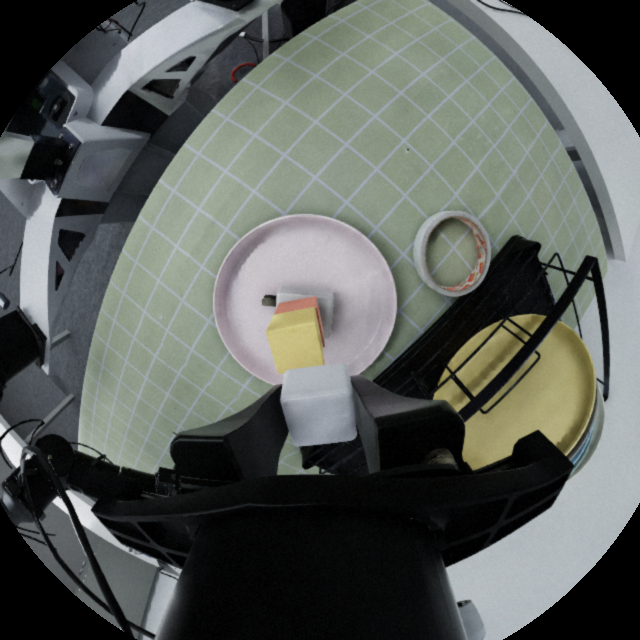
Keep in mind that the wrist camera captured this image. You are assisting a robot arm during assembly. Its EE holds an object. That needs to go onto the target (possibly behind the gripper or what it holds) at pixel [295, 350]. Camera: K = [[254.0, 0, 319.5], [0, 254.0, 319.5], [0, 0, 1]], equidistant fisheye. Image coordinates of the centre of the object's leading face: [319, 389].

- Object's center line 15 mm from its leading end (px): [320, 407]
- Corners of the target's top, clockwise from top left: [264, 331], [315, 322], [325, 367], [277, 375]
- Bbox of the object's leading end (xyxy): [284, 360, 350, 414]
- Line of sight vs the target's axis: 27.3°
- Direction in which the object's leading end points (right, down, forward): [-0.03, -0.36, 0.93]
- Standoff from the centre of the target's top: 36.9 mm
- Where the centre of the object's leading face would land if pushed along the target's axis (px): [318, 358]
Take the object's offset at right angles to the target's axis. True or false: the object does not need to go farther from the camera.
True
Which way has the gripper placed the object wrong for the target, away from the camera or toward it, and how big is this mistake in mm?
Away from the camera, 5.5 mm.
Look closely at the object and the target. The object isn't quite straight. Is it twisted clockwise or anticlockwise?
clockwise
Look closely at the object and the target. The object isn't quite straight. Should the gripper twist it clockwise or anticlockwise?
anticlockwise
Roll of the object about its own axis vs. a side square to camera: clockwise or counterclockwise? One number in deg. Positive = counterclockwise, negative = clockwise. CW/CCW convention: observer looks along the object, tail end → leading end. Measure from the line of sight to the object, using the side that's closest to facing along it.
5.6
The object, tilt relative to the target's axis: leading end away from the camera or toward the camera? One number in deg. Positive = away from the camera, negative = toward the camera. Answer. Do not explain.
-0.7
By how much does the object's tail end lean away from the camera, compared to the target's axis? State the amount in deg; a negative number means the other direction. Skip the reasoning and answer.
0.7
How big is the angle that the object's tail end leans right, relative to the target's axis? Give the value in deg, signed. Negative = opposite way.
-0.1
